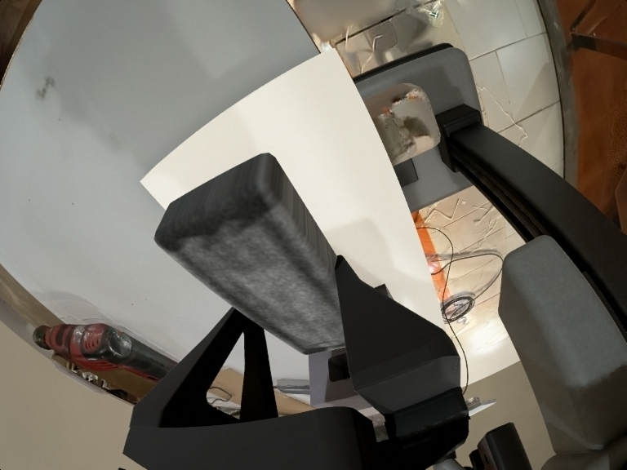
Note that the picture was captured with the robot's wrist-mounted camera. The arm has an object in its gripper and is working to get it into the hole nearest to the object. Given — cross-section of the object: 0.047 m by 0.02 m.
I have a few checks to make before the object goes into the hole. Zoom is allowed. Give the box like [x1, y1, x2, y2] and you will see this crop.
[170, 100, 490, 420]
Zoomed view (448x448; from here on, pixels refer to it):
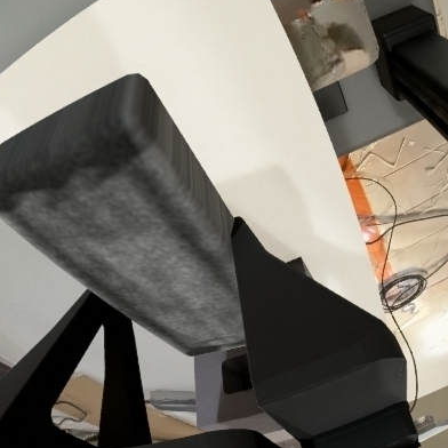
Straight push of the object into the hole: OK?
Not yet. Swing the object's rear end 5 degrees left and 6 degrees toward the top of the picture, pivoting on its leading end. Roll it 3 degrees counterclockwise, as seen from its rear end. Shift the object 2.6 mm left and 3.9 mm toward the bottom of the picture. Then slide it straight in.
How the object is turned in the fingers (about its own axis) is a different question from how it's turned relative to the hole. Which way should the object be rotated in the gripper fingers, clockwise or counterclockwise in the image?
Counterclockwise
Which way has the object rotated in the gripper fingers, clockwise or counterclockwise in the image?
Clockwise
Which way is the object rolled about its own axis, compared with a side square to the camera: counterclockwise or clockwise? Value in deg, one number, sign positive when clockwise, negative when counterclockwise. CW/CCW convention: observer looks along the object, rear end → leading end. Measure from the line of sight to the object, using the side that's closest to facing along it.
36
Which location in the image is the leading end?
[235, 328]
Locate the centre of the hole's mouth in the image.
[263, 366]
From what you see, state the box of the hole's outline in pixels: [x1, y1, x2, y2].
[220, 334, 312, 395]
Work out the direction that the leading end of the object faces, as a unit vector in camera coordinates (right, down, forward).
[0.41, 0.62, 0.66]
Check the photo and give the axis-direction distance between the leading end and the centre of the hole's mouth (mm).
39.4
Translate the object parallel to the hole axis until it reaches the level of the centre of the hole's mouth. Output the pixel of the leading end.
[267, 358]
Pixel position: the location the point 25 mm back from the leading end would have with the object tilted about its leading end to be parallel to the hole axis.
[207, 302]
